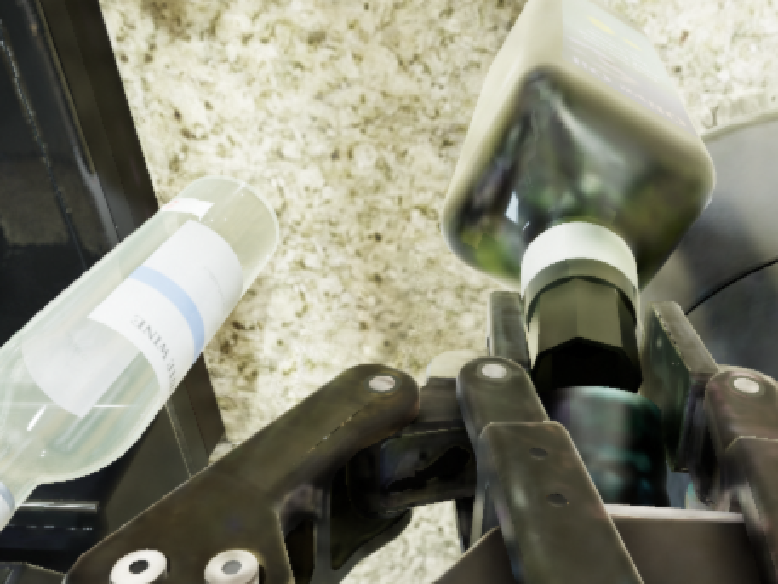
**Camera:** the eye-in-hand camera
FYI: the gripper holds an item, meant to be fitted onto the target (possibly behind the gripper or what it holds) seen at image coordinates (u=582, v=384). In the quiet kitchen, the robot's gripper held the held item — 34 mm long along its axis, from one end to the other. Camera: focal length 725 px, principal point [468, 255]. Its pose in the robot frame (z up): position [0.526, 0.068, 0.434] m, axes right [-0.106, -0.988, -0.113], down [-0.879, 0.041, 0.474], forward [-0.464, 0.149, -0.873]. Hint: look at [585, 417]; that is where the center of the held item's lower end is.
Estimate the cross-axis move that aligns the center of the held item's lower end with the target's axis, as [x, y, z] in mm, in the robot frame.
[0.4, 0.3, 0.0]
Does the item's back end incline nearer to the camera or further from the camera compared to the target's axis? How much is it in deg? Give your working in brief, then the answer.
If it were straight, the item would be seen about 41° from end-on
It's seen about 67° from end-on
Its back end leans 67 - 41 = 26° further from the camera, so its leading end points nearer to the camera
Answer: 26° further
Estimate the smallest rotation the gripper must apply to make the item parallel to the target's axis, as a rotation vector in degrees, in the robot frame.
[0, 27, 0]
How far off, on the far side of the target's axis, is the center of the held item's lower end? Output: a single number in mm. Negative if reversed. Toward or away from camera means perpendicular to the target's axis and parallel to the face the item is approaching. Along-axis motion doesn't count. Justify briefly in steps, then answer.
Leading end at [585, 417], target at [582, 384]
Gap along the axis ≈ 10.6 mm
Pushed straight on, it lands at [584, 385]
Its miss has a component of 1.4 px further from the camera
Scale that way ≈ 3.57 px/mm
Offset = 1.4 / 3.57 = 0.4 mm
Answer: 0.4
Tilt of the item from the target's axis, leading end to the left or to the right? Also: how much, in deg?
0°
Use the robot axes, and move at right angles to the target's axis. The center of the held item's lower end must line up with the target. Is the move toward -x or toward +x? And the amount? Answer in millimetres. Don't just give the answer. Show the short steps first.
Move to the right ≈ -0.3 mm, along [0.00, -1.00, 0.00]
Move further from the camera ≈ -0.4 mm, along [-1.00, 0.00, 0.00]
x: -0.3 × 0.0 + -0.4 × -1.0 = 0.4 mm
Answer: 0.4 mm +x
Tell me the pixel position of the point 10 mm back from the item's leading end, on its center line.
[587, 464]
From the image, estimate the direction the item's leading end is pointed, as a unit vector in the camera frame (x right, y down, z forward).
[0.05, -0.82, 0.57]
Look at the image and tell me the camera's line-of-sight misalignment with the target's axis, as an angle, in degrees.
38
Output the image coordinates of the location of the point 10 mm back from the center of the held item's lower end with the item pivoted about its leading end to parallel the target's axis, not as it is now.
[587, 451]
